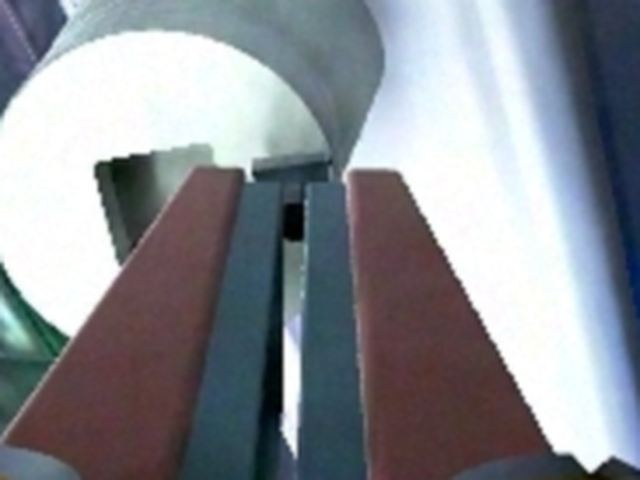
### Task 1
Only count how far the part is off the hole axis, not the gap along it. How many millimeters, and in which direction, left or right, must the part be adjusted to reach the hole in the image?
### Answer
10.6 mm, left
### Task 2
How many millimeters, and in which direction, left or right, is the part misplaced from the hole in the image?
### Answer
10.6 mm, right
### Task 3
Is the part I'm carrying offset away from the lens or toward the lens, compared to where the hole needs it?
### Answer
It's offset toward the lens.
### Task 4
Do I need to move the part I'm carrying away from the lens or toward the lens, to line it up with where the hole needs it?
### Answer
I need to move it away from the lens.
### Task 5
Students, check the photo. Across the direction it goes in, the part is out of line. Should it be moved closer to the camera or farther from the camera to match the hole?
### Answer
Farther
